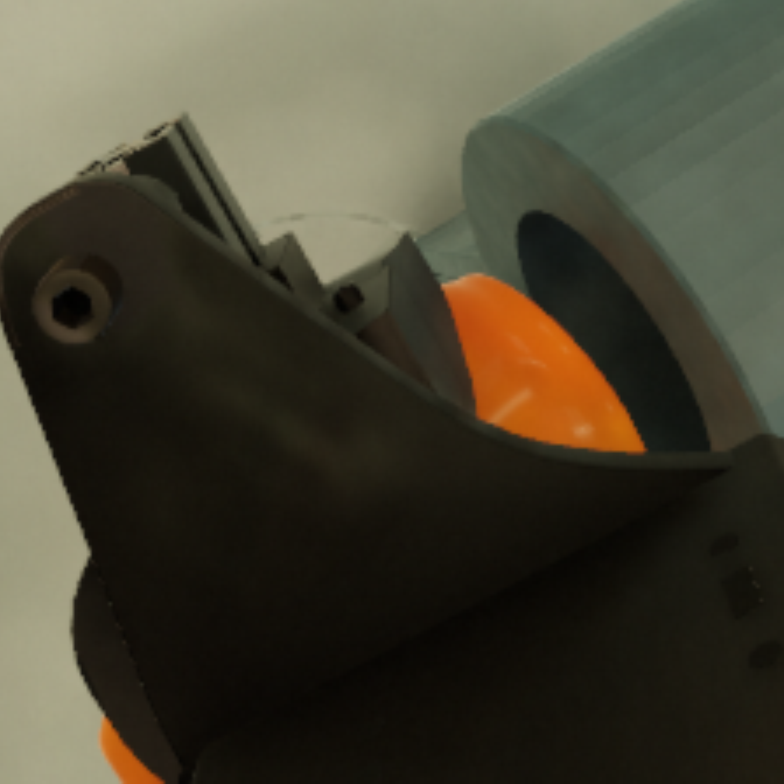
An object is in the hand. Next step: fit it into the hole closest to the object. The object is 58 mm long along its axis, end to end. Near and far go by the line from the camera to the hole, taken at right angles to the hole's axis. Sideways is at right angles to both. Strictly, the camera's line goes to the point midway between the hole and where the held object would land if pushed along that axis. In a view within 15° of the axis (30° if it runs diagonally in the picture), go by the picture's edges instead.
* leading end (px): (559, 379)
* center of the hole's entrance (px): (608, 349)
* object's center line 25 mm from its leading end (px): (385, 535)
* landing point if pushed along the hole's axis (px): (611, 343)
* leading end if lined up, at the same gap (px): (556, 385)

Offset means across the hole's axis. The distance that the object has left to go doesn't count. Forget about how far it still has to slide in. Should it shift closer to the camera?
No

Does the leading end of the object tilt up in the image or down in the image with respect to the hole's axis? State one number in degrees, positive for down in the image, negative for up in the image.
-7.0

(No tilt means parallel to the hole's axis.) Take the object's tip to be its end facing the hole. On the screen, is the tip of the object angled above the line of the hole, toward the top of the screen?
Yes

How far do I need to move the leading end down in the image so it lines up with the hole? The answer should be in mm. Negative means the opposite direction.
0

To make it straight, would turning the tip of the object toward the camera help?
Yes
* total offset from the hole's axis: 2 mm
